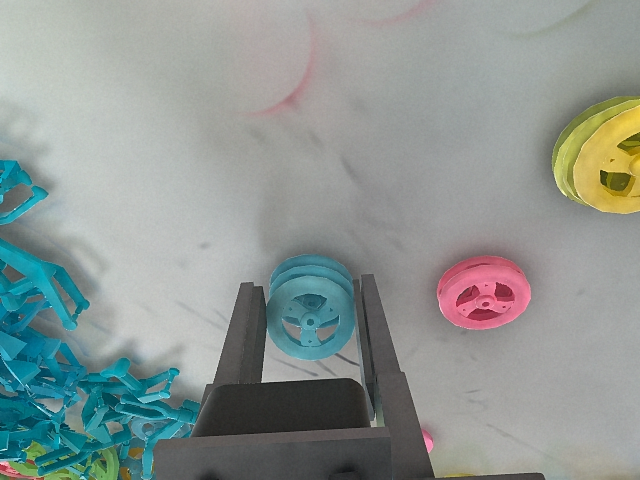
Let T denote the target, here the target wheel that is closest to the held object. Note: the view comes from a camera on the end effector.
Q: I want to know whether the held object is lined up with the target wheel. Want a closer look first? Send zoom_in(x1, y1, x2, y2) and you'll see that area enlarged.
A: zoom_in(200, 220, 370, 390)
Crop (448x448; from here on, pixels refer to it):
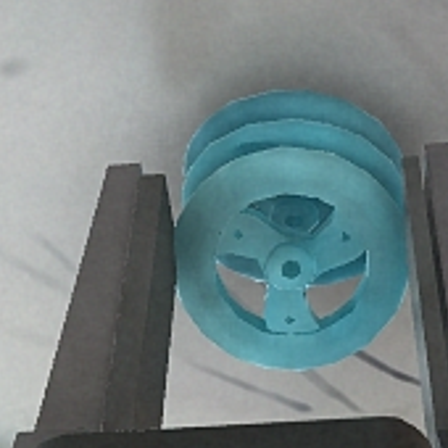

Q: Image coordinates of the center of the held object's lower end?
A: (291, 251)

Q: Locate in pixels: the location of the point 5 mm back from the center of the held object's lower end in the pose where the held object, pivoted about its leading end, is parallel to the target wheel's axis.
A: (289, 282)

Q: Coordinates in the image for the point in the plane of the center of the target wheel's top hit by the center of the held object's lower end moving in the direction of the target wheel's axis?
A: (293, 218)

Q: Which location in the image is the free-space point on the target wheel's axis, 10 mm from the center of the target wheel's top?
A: (289, 280)

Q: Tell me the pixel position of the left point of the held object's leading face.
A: (174, 244)

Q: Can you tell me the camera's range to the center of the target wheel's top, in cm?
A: 16.5 cm

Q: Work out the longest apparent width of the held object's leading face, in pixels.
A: 232 px

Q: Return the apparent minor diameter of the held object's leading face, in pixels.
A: 210 px

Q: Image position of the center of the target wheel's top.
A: (294, 221)

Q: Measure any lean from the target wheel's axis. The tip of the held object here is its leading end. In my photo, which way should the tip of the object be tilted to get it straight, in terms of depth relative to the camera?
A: Toward the camera

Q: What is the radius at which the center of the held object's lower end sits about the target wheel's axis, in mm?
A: 0.5 mm
